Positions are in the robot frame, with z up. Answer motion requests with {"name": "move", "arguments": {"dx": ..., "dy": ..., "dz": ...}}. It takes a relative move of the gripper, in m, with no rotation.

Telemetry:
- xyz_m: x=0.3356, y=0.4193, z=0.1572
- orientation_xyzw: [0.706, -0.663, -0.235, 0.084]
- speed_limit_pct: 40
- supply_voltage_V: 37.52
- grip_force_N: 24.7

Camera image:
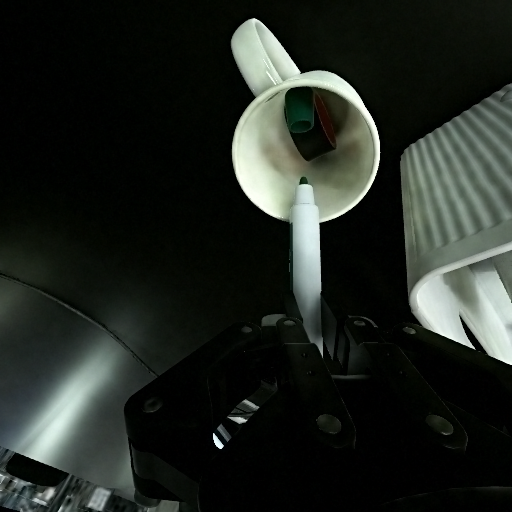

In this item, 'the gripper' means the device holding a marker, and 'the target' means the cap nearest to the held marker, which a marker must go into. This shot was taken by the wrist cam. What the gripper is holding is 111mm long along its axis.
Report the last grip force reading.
24.7 N

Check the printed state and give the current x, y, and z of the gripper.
x=0.3356, y=0.4193, z=0.1572
